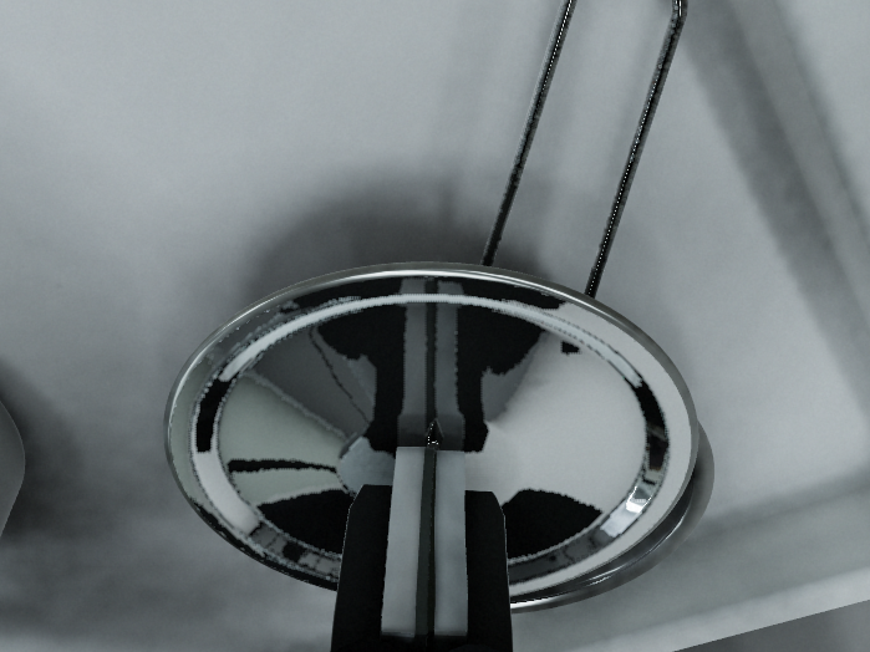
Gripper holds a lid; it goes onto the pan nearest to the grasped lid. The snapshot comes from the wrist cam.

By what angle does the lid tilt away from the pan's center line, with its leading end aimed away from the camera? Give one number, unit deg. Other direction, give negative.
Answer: -0.1

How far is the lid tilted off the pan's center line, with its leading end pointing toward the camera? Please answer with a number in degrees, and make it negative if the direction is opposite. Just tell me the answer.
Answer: 0.1

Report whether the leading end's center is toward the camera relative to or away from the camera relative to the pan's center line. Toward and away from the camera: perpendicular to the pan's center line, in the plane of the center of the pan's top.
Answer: Toward

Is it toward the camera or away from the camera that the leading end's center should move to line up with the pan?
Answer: Away
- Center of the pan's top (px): [484, 502]
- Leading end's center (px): [430, 455]
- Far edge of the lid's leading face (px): [439, 590]
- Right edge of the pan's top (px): [713, 496]
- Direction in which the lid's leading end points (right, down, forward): [0.01, -0.62, 0.79]
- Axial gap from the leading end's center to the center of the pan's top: 7.3 mm
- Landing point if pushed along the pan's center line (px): [430, 424]
